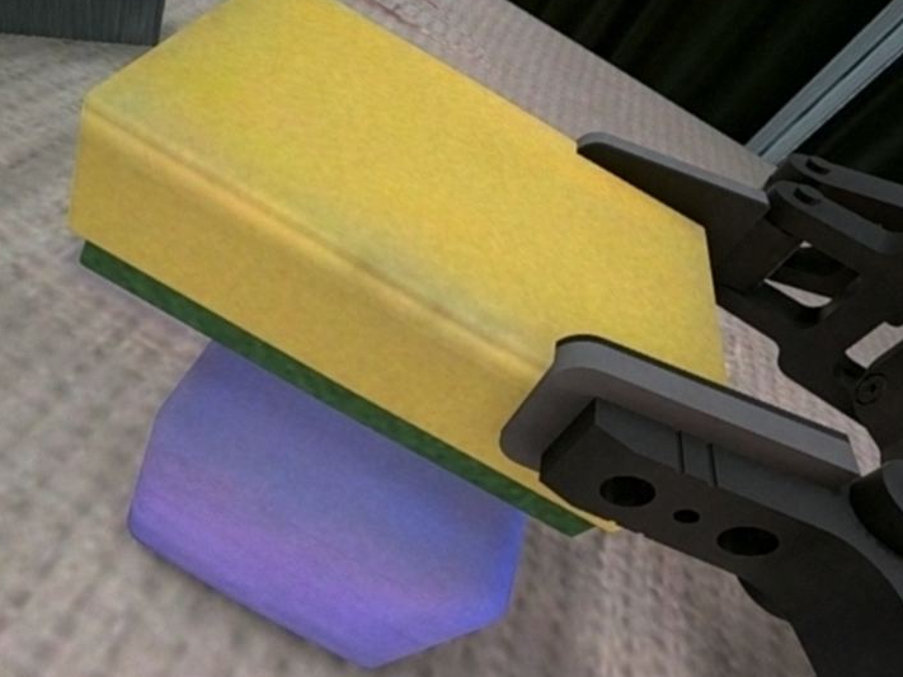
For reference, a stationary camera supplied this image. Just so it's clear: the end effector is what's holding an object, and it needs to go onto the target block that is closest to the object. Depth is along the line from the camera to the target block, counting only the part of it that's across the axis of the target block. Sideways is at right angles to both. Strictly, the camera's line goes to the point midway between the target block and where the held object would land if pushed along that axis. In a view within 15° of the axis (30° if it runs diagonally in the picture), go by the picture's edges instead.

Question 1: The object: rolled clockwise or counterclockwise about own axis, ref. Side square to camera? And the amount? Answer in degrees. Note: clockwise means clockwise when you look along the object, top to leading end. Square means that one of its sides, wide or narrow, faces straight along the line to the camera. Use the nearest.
Counterclockwise, 5°
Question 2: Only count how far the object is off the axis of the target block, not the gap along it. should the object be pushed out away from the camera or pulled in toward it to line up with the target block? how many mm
pulled in toward the camera, 11.2 mm
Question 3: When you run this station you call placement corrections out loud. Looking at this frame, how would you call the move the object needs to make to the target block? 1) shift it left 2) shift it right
2
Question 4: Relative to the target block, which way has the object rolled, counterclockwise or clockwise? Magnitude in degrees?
Counterclockwise, 2°
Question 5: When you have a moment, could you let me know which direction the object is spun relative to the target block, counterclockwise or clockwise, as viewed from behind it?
Counterclockwise
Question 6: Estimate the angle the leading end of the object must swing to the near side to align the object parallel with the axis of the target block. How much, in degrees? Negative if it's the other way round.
1
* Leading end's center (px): (381, 290)
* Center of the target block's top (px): (390, 388)
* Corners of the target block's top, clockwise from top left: (308, 223), (552, 368), (508, 628), (151, 416)
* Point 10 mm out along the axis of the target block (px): (413, 358)
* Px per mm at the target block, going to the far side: 3.5
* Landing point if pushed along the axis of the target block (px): (360, 323)
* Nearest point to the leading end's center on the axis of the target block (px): (414, 357)
